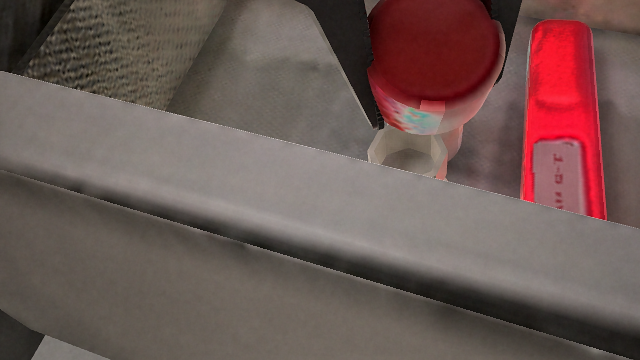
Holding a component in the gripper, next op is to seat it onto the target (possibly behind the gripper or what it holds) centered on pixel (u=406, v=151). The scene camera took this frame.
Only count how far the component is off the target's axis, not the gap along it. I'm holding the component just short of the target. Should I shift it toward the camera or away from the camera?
I should shift it away from the camera.
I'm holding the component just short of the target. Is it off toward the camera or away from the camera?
It's off toward the camera.
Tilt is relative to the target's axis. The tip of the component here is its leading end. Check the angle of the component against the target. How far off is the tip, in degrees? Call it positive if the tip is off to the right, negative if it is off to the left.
-6.1°
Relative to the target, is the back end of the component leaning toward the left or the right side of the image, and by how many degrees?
Toward the right side, 6.1 degrees
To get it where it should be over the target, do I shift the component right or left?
left
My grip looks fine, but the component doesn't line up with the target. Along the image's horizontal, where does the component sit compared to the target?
To the right of it.
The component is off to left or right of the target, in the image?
Right
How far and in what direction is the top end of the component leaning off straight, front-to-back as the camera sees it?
15.3° toward the camera
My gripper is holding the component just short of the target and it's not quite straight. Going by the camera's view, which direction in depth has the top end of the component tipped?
Toward the camera
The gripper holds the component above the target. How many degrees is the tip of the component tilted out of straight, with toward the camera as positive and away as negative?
-15.3°
